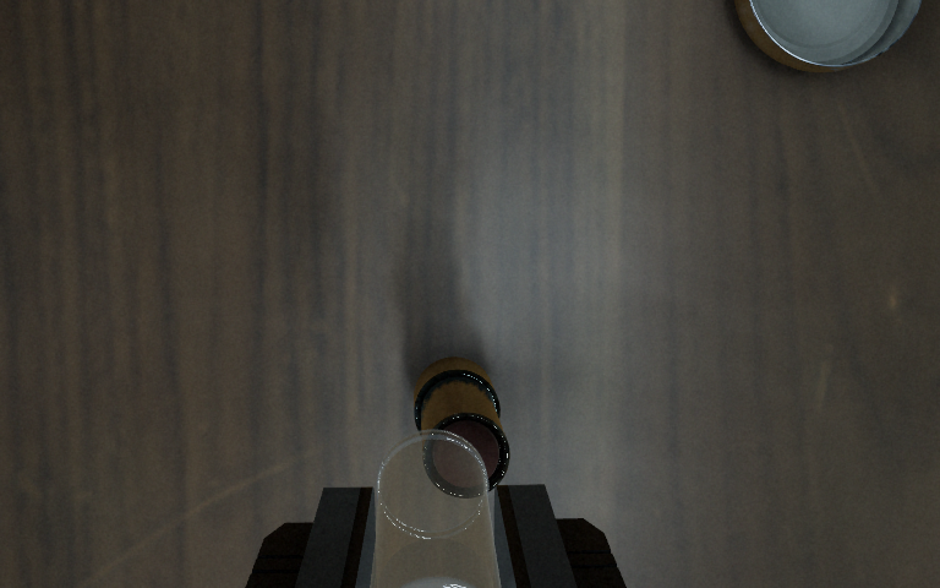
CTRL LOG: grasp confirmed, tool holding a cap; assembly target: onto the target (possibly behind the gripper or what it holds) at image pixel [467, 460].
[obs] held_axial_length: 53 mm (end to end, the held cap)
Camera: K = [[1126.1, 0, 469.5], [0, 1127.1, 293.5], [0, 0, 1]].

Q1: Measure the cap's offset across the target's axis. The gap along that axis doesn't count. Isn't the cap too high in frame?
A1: No
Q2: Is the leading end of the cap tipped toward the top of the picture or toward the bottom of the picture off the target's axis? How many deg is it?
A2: 7 degrees up
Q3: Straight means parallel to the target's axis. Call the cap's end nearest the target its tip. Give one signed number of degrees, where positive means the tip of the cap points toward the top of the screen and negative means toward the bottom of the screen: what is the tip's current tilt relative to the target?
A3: 7
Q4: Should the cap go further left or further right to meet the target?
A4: right
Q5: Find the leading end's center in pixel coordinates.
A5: (432, 481)
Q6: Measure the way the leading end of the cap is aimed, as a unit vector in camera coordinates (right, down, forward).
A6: [-0.04, -0.21, 0.98]
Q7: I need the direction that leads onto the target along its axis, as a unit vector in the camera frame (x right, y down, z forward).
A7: [-0.05, -0.08, 1.00]
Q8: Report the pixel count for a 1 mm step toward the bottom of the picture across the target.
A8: 5.8
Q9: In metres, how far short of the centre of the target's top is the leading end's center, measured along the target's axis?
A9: Hard to tell from nearly end-on: probably 0.000 to 0.018 m. A look from the side would help.
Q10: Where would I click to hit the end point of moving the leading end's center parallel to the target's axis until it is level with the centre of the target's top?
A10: (432, 474)
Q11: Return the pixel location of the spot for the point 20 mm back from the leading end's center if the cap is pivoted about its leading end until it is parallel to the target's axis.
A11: (434, 515)
